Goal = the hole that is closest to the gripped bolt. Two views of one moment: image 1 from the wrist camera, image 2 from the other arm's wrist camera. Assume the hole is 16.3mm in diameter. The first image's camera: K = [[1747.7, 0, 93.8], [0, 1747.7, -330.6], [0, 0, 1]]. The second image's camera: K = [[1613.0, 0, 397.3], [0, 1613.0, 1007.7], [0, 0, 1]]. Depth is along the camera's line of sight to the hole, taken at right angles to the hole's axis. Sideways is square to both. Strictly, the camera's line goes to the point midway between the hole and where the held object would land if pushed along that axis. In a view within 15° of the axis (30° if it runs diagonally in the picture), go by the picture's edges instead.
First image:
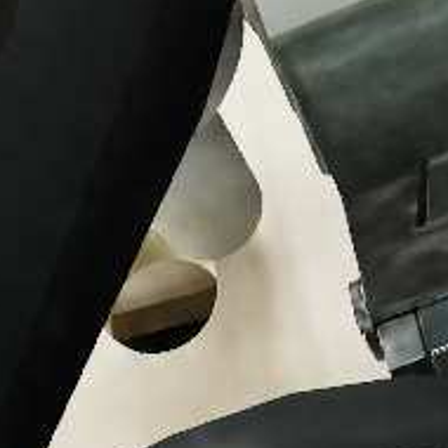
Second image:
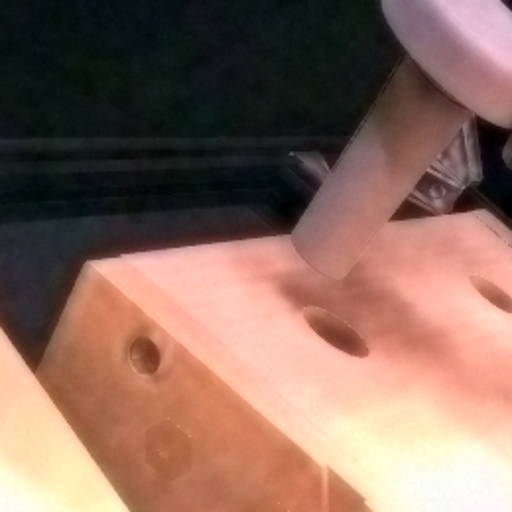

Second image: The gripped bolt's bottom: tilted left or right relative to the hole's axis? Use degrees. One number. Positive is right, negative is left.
-5

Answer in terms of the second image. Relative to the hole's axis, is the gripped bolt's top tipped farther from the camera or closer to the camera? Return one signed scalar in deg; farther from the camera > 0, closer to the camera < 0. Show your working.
If it were straight, the gripped bolt would be seen about 72° from end-on
It's seen about 68° from end-on
Its top leans 72 - 68 = 4° closer to the camera, so its bottom points farther from the camera
So: -4
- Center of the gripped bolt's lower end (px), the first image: (211, 208)
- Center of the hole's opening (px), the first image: (154, 288)
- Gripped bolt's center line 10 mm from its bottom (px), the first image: (188, 176)
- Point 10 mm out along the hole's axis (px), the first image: (140, 261)
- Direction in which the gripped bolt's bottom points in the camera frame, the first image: [0.33, 0.61, 0.72]
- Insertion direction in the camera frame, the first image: [0.21, 0.62, 0.76]
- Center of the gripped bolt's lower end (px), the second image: (317, 255)
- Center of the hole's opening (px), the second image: (336, 331)
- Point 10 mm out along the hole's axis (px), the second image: (360, 290)
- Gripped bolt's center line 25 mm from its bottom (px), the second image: (388, 154)
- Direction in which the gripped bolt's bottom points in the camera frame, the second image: [-0.59, 0.51, 0.63]
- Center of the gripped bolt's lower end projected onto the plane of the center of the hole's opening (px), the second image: (291, 301)
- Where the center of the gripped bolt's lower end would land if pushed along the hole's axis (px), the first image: (224, 240)

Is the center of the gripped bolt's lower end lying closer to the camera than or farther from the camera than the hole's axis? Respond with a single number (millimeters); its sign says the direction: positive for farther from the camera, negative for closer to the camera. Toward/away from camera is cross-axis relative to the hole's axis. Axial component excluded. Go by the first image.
+1.6

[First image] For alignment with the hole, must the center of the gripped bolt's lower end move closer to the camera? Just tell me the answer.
Yes
